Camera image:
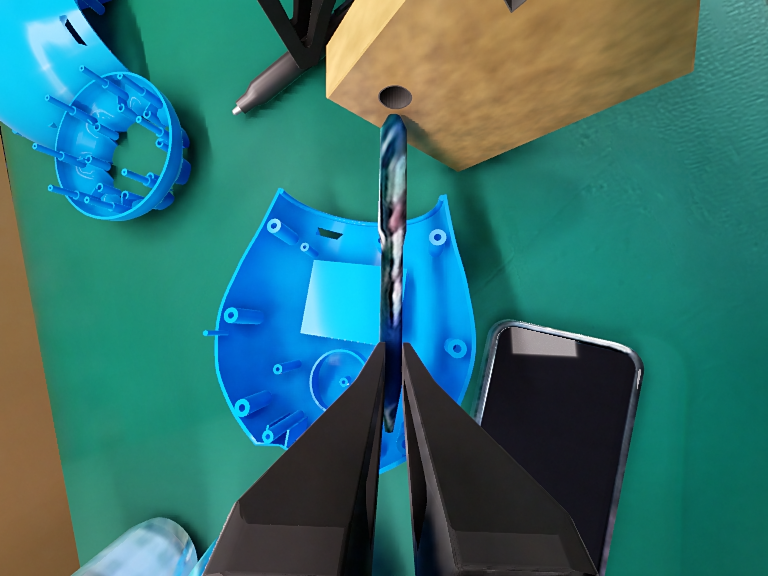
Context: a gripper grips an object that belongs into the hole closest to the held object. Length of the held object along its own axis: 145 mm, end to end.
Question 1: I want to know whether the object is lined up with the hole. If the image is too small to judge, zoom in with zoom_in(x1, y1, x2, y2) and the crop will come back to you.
zoom_in(330, 60, 480, 210)
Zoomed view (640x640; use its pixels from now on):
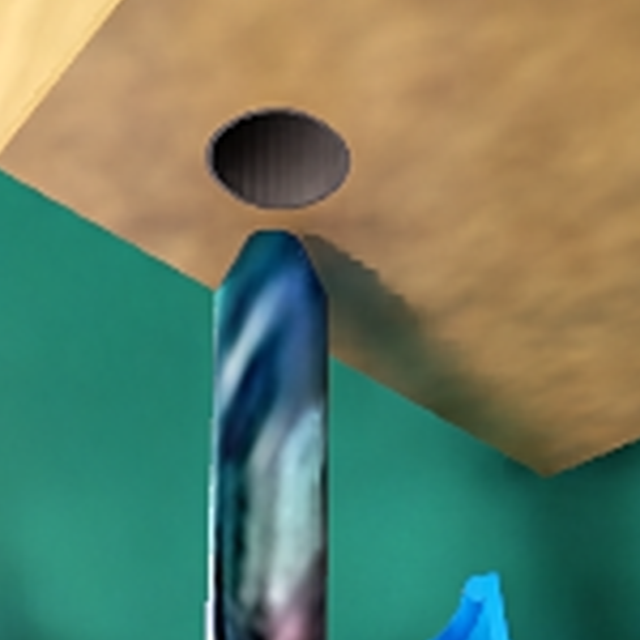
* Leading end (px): x=274, y=242
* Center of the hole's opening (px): x=278, y=162
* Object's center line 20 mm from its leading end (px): x=270, y=436
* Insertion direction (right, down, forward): [0.00, -1.00, 0.02]
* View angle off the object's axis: 57°
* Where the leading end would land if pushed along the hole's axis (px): x=274, y=225

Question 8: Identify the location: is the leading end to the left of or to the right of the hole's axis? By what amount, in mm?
0.5 mm left

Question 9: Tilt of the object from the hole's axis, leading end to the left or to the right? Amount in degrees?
1° right

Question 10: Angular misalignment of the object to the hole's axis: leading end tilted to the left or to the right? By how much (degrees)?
1° right

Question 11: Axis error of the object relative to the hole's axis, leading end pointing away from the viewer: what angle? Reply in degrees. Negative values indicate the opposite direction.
-3

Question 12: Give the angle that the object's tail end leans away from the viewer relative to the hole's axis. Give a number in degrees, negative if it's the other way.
3

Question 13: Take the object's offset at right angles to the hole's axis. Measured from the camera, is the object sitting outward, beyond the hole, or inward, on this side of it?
Outward
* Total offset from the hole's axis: 8.4 mm
